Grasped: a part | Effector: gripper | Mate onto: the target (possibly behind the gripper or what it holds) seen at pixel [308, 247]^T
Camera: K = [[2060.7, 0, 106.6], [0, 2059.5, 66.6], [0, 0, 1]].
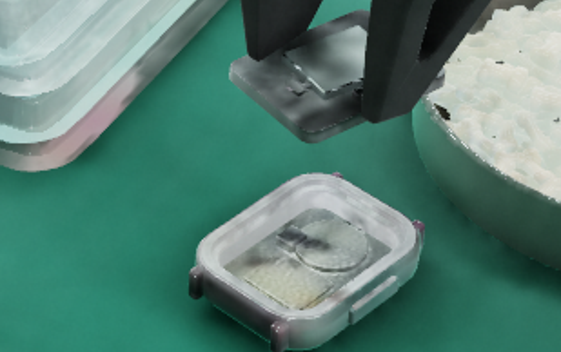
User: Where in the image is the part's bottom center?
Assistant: (336, 80)

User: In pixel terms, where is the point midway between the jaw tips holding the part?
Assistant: (326, 86)

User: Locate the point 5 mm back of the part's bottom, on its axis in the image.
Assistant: (338, 61)

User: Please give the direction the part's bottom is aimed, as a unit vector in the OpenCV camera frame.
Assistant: [0.00, 0.80, 0.60]

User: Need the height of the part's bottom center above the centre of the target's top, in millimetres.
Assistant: 32.5

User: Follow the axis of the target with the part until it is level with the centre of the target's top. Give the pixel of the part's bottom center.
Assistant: (327, 198)

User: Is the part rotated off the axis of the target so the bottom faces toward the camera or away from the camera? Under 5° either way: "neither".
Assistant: neither

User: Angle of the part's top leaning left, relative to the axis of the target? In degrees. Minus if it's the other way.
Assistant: 0

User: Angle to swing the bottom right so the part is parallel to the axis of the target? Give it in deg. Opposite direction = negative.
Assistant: 0

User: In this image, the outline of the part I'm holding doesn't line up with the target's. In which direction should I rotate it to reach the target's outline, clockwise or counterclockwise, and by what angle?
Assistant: Counterclockwise, 11°.

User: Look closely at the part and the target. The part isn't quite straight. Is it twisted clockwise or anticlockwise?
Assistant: clockwise

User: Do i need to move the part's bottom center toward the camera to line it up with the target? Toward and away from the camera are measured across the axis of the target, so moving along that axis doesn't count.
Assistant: yes

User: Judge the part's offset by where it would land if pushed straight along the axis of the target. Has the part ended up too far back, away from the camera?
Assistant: Yes
